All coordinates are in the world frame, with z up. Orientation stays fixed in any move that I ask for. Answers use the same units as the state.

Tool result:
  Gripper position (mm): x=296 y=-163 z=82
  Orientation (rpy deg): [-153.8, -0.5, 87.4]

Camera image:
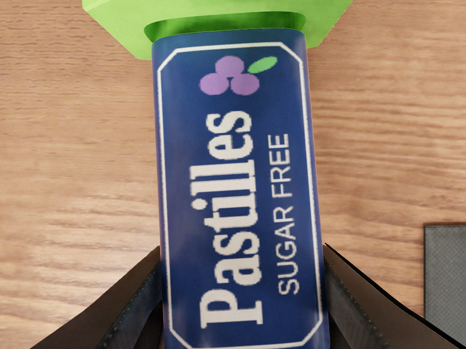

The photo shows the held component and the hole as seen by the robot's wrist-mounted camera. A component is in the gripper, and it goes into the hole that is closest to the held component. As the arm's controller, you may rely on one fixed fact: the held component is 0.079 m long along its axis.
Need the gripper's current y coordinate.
-163 mm
